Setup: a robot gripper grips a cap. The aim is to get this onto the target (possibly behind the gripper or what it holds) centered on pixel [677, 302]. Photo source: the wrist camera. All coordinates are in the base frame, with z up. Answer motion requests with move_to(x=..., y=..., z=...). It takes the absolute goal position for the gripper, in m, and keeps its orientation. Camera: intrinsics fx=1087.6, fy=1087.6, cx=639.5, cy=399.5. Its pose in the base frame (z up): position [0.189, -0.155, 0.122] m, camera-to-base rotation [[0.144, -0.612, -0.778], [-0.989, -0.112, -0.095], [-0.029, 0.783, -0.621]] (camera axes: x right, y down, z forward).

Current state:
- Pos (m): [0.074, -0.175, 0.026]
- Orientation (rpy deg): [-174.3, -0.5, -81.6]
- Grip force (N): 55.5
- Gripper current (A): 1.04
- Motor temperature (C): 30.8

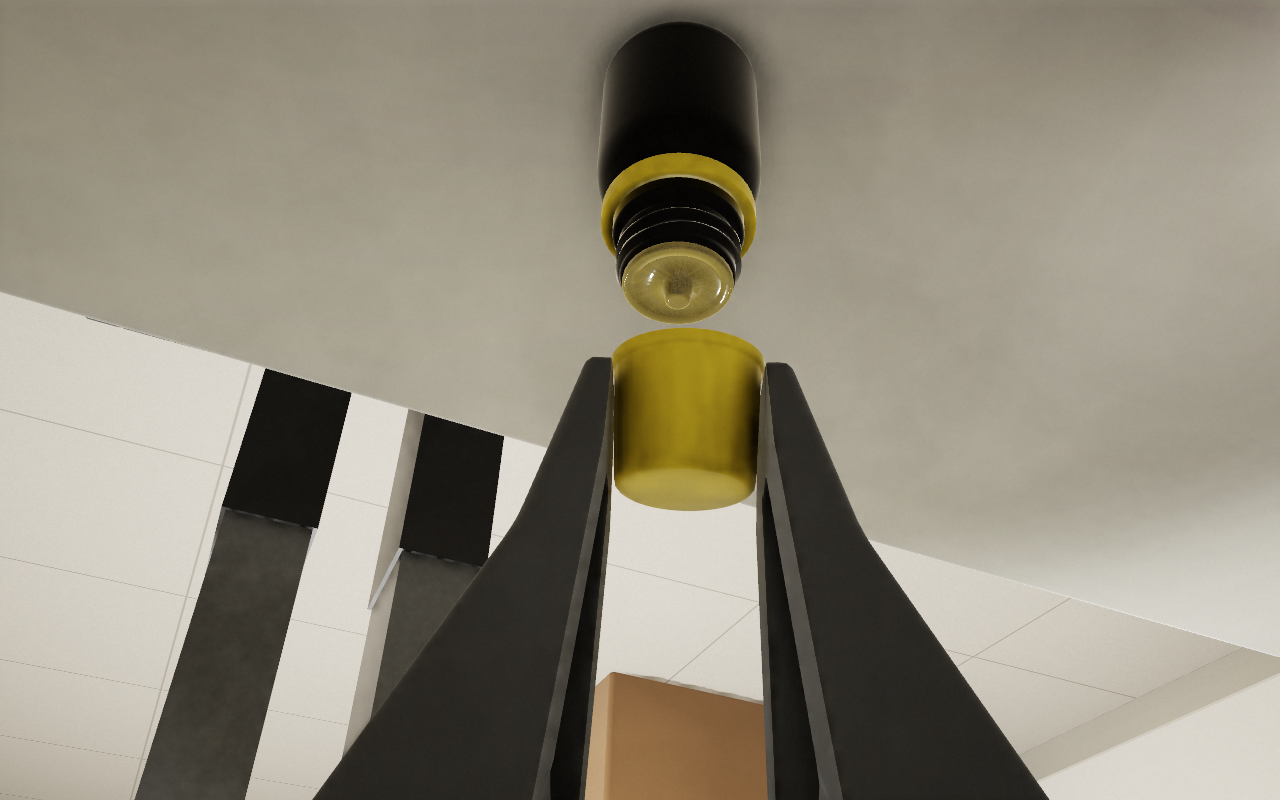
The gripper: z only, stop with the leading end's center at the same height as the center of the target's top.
move_to(x=0.074, y=-0.175, z=0.022)
